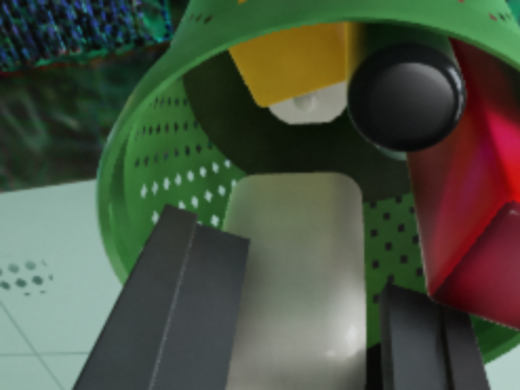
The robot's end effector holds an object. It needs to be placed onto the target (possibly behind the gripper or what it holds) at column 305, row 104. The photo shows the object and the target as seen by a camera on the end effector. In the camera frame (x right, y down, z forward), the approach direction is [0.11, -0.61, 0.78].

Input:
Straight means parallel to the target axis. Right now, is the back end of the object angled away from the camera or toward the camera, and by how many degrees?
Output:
Toward the camera, 4.5 degrees
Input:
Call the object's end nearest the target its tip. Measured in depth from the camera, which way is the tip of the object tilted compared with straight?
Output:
Away from the camera
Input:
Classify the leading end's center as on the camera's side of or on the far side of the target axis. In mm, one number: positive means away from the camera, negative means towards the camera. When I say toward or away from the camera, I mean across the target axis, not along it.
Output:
-8
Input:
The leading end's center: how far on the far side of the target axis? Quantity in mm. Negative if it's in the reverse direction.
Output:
-8
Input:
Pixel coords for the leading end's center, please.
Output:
(297, 222)
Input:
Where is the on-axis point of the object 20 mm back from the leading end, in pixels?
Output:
(290, 308)
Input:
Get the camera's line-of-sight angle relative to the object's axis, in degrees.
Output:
38.2
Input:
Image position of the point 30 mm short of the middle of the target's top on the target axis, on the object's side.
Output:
(299, 188)
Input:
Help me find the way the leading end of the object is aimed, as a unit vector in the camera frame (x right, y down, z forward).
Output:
[0.11, -0.55, 0.83]
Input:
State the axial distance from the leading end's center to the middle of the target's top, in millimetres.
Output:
48
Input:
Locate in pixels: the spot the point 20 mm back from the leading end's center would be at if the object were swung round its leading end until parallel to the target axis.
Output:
(290, 315)
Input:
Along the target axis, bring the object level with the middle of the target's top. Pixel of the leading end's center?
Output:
(308, 75)
